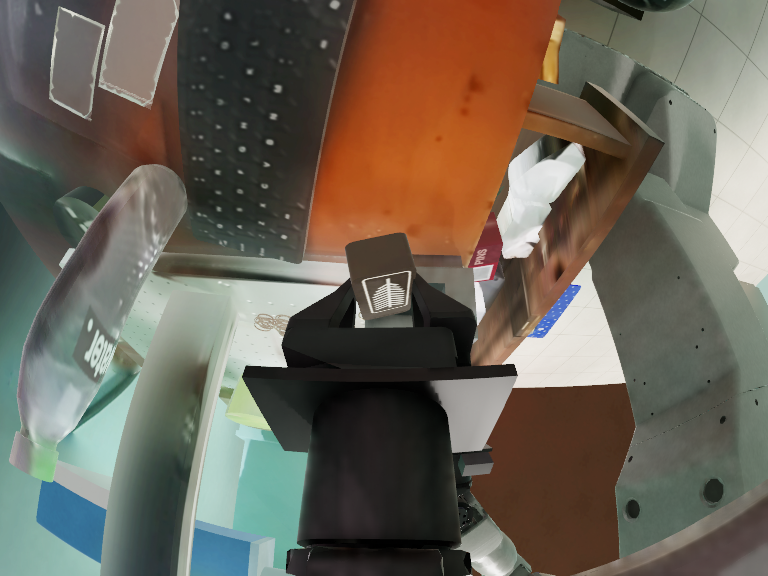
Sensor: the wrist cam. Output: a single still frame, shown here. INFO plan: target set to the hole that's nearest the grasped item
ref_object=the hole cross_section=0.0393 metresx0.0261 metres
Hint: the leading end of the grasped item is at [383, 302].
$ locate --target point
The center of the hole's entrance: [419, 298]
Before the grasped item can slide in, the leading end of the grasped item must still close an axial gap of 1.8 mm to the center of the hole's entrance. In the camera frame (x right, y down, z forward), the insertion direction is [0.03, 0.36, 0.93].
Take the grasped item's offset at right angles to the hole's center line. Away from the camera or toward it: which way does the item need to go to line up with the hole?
away

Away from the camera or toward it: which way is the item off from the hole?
toward

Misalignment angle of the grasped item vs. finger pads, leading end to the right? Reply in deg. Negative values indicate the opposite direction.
1

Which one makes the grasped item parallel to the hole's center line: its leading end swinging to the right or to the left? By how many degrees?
1° left

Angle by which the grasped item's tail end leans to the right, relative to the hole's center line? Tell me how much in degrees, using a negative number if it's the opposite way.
-1

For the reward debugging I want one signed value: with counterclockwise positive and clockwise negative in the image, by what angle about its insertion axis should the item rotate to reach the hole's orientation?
-14°

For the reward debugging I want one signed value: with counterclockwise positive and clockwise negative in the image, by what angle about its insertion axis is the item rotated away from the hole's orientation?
14°

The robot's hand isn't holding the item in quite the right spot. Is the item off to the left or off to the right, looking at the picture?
It's off to the left.

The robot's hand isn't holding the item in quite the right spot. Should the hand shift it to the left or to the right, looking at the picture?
It should shift it to the right.

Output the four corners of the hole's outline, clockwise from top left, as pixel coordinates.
[393, 282], [444, 283], [446, 315], [393, 315]

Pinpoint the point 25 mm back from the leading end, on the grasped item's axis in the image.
[382, 289]

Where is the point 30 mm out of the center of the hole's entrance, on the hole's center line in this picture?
[423, 283]

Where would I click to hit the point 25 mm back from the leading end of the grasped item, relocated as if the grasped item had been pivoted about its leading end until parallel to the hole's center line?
[382, 290]

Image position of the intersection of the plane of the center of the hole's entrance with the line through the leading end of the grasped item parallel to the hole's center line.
[383, 303]
